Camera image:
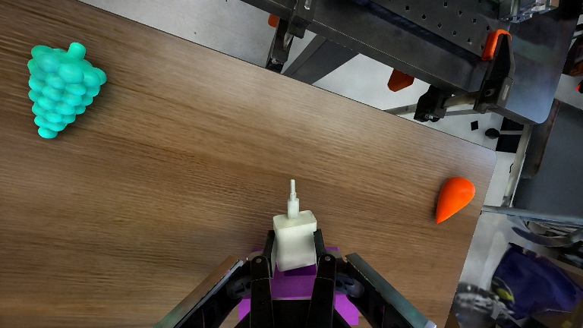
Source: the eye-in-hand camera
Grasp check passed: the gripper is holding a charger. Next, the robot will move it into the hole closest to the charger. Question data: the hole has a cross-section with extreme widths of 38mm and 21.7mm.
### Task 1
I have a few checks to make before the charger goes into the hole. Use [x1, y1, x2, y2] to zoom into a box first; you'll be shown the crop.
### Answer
[240, 168, 400, 328]
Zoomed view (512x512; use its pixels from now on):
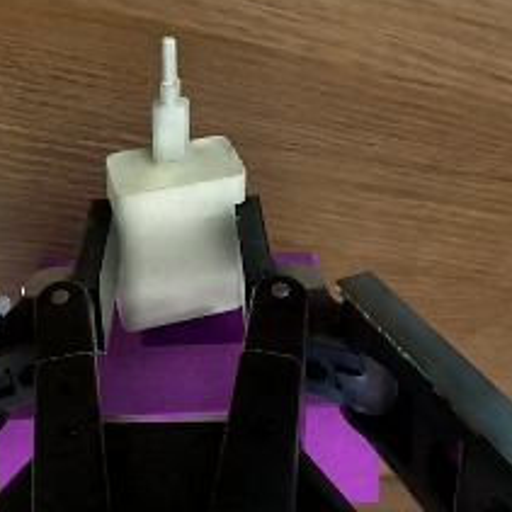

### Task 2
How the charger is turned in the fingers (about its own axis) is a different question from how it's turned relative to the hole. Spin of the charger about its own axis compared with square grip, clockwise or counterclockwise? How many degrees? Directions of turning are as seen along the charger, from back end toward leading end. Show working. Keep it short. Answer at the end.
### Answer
Across its leading end, its midline runs from (155, 322) to (199, 312)
Square in the fingers, that would run from (154, 317) to (200, 317)
So it's rolled about 15° counterclockwise
Answer: counterclockwise, 15°

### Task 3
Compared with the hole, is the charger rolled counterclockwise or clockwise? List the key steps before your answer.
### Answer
Across its leading end, its midline runs from (155, 322) to (199, 312)
Matched to the hole, that would run from (154, 318) to (200, 316)
So it's rolled about 12° counterclockwise
Answer: counterclockwise

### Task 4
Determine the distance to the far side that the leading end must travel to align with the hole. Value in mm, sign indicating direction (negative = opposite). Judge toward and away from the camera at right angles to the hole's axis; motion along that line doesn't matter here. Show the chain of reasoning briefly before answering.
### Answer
Leading end at (177, 317), hole at (199, 322)
Gap along the axis ≈ 2.7 mm
Pushed straight in, it lands at (177, 325)
Its miss has a component of 3.4 px to the near side
Scale that way ≈ 2.0 px/mm
Offset = 3.4 / 2.0 = 1.7 mm
Answer: 1.7

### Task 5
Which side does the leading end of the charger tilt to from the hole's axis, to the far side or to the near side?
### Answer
far side

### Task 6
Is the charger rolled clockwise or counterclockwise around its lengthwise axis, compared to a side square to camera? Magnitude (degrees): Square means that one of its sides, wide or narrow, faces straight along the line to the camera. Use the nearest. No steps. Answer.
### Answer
counterclockwise, 14°

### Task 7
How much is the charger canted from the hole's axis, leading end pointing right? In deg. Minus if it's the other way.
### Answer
0

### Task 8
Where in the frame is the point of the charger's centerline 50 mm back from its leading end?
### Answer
(174, 183)

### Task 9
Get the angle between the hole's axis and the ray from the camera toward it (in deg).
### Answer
56°

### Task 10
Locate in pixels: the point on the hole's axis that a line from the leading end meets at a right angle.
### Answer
(199, 313)

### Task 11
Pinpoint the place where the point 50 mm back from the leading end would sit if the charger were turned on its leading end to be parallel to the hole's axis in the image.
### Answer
(173, 163)

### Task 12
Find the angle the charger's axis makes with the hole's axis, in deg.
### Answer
13°
